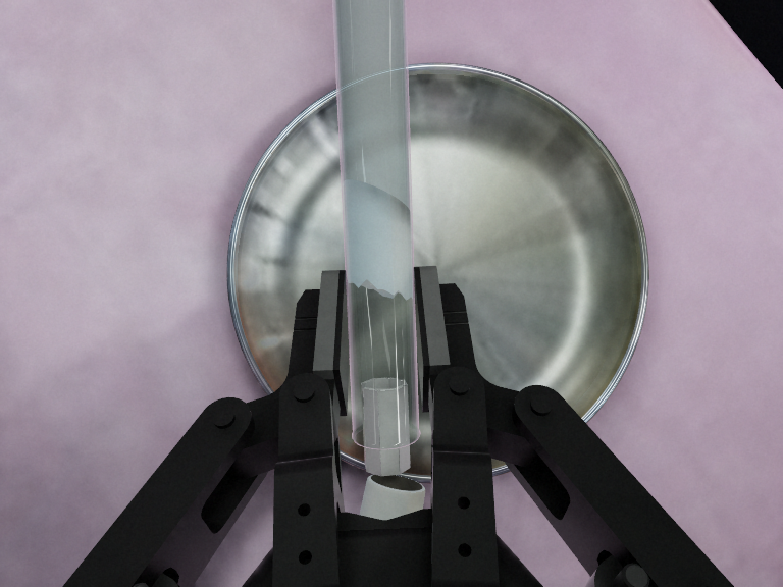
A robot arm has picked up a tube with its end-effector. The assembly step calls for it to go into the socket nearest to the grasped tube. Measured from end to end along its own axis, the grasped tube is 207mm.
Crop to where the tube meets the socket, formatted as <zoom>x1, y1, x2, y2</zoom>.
<zoom>280, 290, 480, 490</zoom>
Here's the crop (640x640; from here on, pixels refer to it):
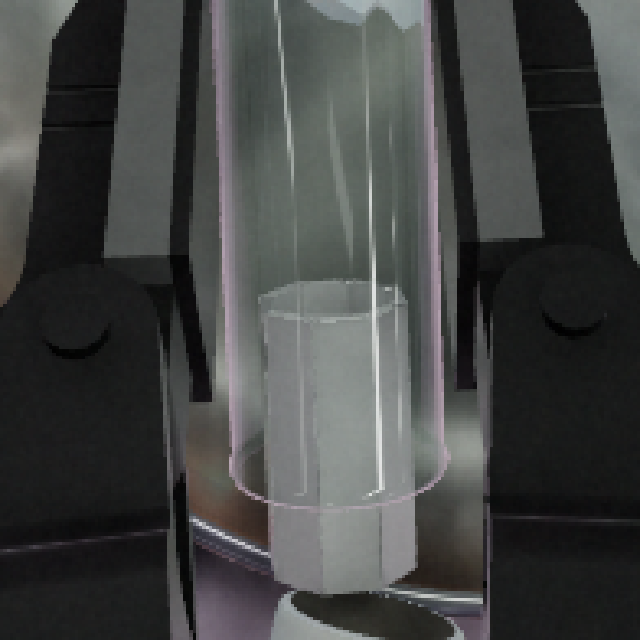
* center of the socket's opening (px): (372, 614)
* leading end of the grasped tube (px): (342, 562)
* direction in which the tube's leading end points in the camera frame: [0.04, 0.99, 0.14]
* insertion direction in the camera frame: [-0.18, 0.98, -0.06]
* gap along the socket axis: 4 mm
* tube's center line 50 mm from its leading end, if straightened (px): (436, 51)
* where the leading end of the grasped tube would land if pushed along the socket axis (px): (335, 601)
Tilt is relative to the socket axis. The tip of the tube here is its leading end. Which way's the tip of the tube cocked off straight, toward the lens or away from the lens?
Away
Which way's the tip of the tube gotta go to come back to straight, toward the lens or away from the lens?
Toward
